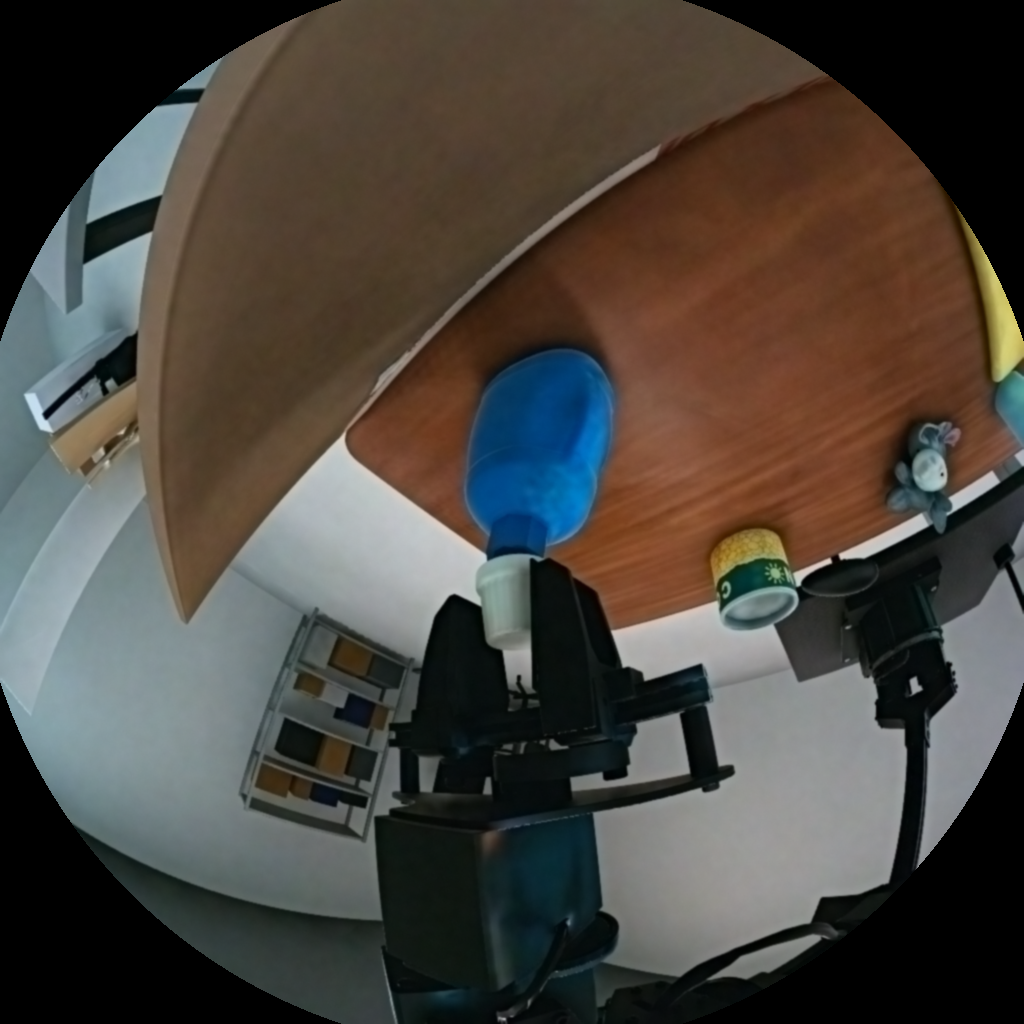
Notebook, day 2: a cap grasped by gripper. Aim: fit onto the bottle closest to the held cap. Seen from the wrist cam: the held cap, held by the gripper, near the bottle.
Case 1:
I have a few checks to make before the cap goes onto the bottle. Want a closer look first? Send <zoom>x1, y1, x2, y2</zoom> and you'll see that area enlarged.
<zoom>430, 530, 580, 680</zoom>
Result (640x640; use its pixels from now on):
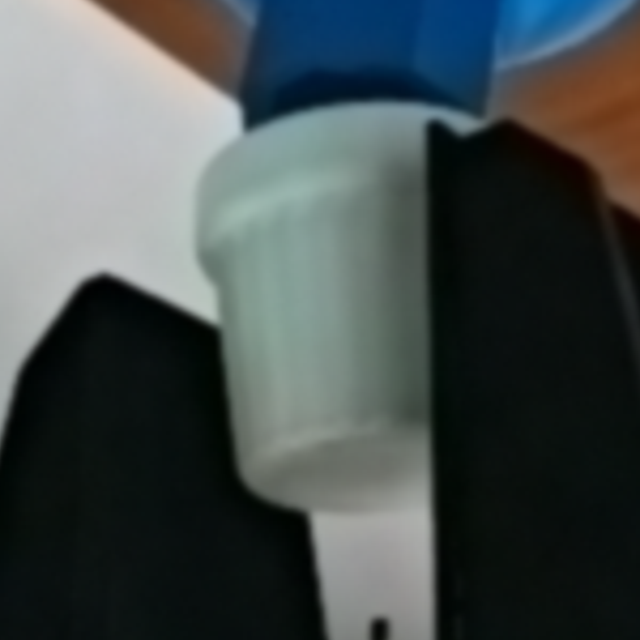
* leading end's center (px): [361, 184]
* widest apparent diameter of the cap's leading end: 336 px
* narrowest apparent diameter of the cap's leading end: 160 px
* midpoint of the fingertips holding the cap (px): [352, 296]
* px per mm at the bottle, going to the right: 12.7
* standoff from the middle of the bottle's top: 0.43 cm
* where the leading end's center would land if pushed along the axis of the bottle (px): [369, 138]

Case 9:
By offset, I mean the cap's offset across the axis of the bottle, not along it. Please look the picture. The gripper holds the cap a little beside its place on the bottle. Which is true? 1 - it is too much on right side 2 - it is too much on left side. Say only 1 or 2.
1

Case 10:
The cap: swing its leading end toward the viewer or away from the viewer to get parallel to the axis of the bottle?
away

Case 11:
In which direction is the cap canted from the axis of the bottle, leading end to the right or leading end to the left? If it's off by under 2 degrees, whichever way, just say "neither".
left
